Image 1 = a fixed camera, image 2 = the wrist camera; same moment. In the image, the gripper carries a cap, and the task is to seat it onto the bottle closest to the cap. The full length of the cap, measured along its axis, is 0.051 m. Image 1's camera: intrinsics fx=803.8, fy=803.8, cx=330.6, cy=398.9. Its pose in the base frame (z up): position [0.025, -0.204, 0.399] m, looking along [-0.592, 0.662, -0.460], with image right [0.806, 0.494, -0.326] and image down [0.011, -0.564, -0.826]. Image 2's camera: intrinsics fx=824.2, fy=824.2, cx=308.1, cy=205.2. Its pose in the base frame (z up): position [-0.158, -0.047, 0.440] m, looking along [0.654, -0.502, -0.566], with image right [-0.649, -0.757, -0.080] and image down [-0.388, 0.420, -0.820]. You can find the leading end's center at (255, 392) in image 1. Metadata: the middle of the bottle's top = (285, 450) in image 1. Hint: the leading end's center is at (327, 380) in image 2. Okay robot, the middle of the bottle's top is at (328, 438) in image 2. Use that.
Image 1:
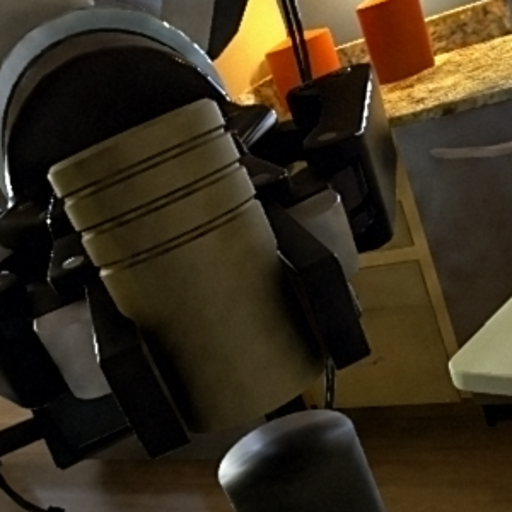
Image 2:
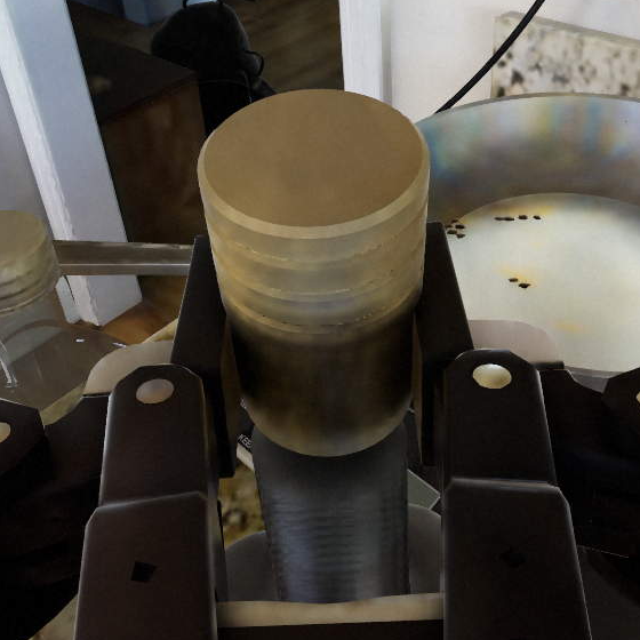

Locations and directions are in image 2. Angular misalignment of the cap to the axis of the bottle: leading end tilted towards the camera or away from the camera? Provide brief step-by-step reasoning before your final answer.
Leading end at (327, 380)
50 mm back along its center line: (313, 157)
If it were straight, that would be at (303, 130)
The difference has a component of 25.2 px towards the camera
At about 3.68 px/mm, that's 25.2 / 3.68 = 6.8 mm
Its tail end leans asin(6.8 / 50) = 8° that way, so its leading end points away from the camera
So: Away
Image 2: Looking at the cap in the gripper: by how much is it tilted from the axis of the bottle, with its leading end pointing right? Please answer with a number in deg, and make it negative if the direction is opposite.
-1
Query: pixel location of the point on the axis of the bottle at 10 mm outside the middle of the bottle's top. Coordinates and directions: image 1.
(267, 409)
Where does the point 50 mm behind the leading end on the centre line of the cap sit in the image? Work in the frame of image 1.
(132, 139)
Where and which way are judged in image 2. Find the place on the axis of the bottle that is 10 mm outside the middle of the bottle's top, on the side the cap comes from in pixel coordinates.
(324, 400)
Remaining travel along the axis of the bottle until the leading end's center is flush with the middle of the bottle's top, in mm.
14.7 mm
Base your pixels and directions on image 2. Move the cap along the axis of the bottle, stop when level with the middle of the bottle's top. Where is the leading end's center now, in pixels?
(332, 435)
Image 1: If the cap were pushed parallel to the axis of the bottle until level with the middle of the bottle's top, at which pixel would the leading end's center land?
(282, 453)
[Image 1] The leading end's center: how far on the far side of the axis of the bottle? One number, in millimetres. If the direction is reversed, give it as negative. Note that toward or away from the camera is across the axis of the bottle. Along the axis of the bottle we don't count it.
-0.5
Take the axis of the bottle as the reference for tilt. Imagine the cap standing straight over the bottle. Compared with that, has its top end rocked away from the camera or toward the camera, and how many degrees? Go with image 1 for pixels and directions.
Away from the camera, 8 degrees.
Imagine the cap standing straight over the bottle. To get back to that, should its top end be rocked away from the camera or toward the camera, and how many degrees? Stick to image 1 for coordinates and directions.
Toward the camera, 8 degrees.
